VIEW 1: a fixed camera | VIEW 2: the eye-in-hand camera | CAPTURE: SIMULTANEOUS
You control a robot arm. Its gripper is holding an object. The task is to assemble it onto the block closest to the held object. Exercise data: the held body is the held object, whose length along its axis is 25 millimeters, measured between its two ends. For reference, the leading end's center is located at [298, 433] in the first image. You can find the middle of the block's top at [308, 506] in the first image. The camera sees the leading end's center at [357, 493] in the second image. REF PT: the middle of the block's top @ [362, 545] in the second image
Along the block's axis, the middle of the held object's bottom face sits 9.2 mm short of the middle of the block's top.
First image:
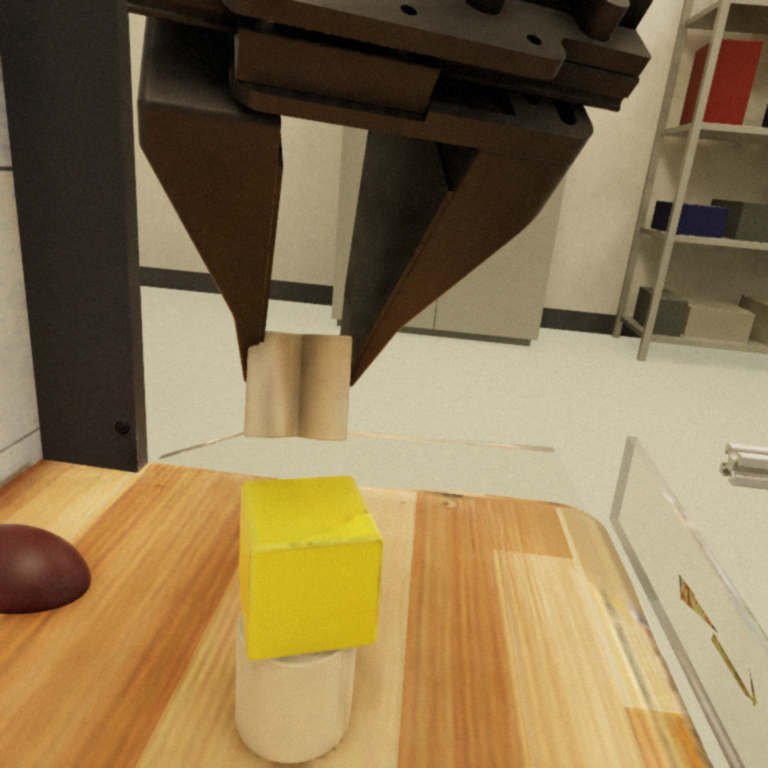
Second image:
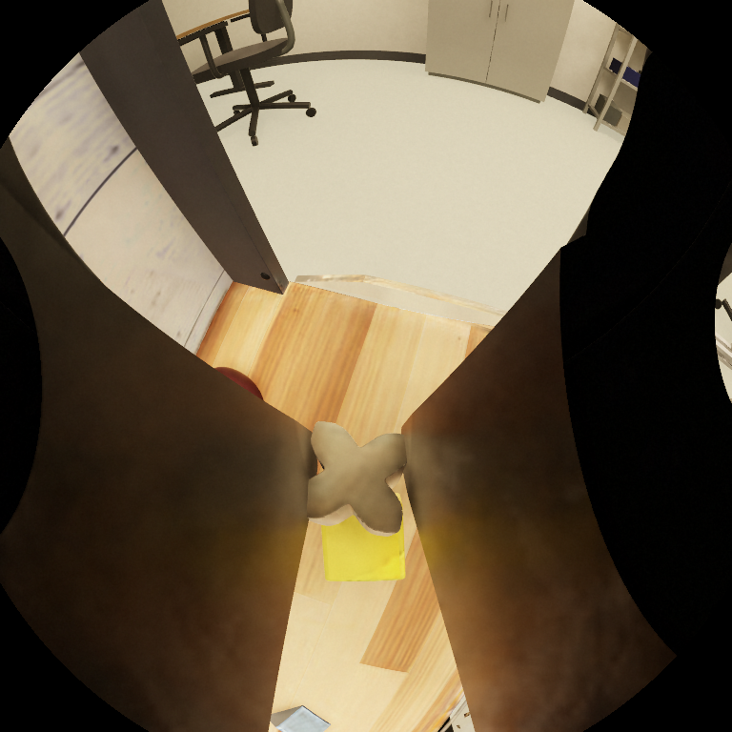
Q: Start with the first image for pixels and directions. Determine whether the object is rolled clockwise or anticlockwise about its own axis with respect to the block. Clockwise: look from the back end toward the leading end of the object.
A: clockwise
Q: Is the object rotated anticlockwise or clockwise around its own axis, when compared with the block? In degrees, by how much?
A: clockwise, 13°
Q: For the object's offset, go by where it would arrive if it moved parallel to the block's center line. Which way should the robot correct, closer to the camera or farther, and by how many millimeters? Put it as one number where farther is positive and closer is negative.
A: -20 mm
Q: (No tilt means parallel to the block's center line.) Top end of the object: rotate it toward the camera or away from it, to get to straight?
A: Toward
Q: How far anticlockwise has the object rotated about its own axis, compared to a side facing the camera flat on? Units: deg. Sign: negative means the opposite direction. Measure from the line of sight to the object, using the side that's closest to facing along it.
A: -3
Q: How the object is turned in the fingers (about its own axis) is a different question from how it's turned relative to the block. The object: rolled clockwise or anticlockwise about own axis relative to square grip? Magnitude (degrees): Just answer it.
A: clockwise, 13°
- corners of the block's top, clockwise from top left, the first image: [241, 479], [353, 473], [384, 537], [251, 549]
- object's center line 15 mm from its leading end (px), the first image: [301, 374]
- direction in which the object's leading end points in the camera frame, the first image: [-0.05, 1.00, 0.02]
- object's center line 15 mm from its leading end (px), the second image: [356, 483]
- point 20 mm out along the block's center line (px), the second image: [358, 566]
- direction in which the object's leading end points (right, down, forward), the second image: [0.01, 0.57, 0.82]
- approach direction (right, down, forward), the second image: [0.05, 0.30, 0.95]
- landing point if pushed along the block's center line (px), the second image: [360, 489]
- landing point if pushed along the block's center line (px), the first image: [296, 466]
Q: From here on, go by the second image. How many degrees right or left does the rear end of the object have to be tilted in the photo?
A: 2° left.
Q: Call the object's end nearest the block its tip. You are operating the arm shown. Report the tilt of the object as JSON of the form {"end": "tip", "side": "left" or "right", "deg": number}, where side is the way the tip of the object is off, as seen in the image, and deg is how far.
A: {"end": "tip", "side": "left", "deg": 2}
